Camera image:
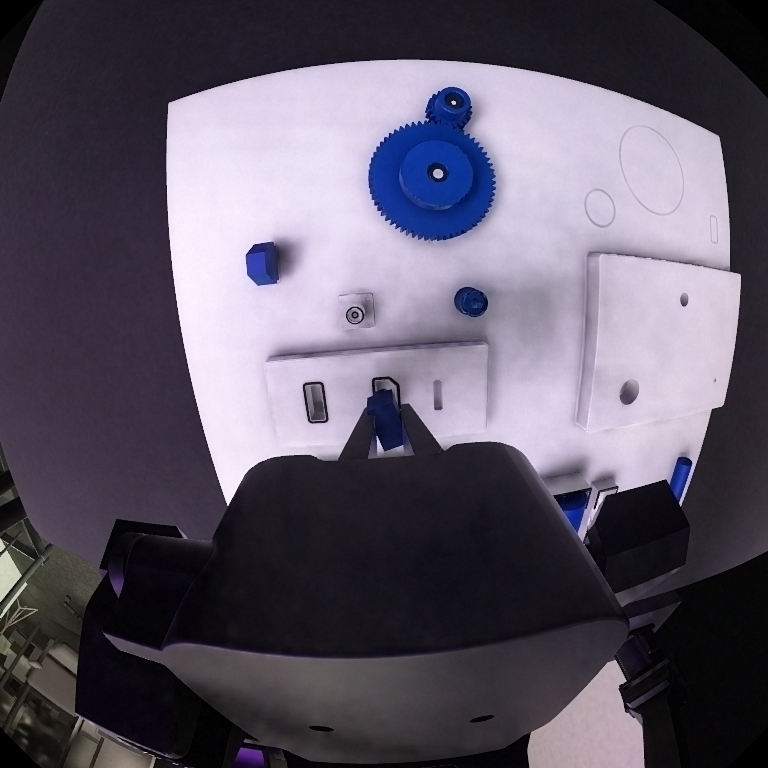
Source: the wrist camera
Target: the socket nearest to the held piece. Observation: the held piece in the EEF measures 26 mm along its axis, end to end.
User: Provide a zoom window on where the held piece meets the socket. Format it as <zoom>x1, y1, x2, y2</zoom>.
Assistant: <zoom>350, 350, 450, 450</zoom>
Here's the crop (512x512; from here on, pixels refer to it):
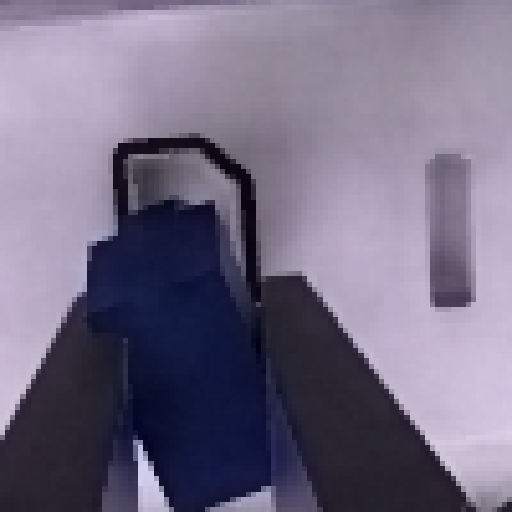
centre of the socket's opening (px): (188, 243)
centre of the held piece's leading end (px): (187, 277)
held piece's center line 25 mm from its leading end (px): (196, 391)
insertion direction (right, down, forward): [-0.03, -0.32, 0.95]
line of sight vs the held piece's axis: 23°
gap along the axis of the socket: 0.0068 m
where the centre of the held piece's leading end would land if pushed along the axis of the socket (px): (185, 252)
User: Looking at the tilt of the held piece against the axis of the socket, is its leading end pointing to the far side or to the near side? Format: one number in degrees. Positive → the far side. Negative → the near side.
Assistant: -1
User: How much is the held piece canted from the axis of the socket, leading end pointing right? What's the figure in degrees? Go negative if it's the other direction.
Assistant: 1
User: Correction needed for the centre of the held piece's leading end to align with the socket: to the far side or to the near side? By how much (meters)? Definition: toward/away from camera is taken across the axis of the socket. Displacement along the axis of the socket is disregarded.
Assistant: near side, 0.0009 m
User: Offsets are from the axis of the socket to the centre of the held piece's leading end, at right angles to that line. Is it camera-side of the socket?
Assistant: No.
